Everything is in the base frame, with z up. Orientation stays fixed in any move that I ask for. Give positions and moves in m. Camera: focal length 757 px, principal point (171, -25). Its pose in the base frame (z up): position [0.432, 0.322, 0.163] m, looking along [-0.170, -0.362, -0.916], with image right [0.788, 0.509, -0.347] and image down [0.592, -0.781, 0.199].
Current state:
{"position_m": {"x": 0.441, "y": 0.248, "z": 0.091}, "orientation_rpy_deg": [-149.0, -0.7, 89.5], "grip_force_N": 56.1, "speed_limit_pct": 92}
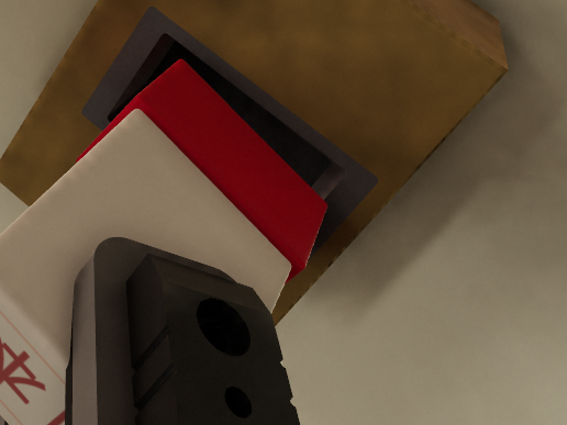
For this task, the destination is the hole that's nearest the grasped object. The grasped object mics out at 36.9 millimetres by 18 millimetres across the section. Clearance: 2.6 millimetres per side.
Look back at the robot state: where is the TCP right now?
{"x": 0.441, "y": 0.248, "z": 0.091}
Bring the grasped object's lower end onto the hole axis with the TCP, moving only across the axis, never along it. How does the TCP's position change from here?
{"x": -0.002, "y": -0.001, "z": 0.000}
